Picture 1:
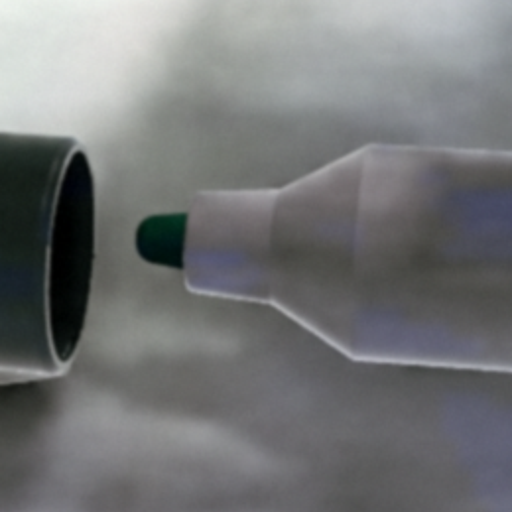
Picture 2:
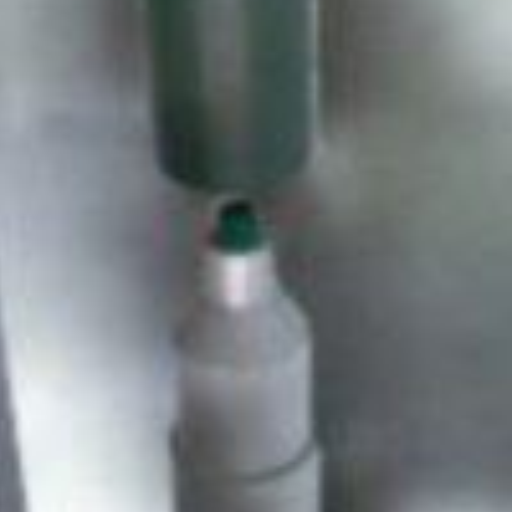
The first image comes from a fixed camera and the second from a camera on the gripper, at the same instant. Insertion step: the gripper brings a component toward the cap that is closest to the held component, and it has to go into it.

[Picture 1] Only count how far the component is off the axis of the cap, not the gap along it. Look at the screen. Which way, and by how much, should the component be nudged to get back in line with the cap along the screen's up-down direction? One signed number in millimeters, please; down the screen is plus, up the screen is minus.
+2 mm
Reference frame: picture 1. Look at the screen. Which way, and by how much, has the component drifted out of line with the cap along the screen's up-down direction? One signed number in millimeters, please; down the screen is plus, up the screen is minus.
-2 mm
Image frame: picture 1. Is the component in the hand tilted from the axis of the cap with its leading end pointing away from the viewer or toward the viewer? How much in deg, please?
1° away
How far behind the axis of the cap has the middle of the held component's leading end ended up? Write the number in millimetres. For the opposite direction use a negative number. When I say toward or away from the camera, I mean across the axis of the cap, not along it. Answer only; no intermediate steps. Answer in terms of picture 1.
0
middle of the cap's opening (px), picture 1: (72, 256)
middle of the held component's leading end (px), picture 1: (136, 238)
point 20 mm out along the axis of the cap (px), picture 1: (351, 279)
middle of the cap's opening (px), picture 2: (235, 156)
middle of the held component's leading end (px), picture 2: (236, 203)
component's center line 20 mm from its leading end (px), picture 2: (240, 362)
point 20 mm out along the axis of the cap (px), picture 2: (243, 317)
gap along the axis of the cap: 5 mm
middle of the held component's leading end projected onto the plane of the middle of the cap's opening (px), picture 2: (234, 164)
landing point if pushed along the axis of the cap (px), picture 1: (73, 233)
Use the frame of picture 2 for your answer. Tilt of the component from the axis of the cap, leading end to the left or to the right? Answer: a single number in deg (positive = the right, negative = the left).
+1
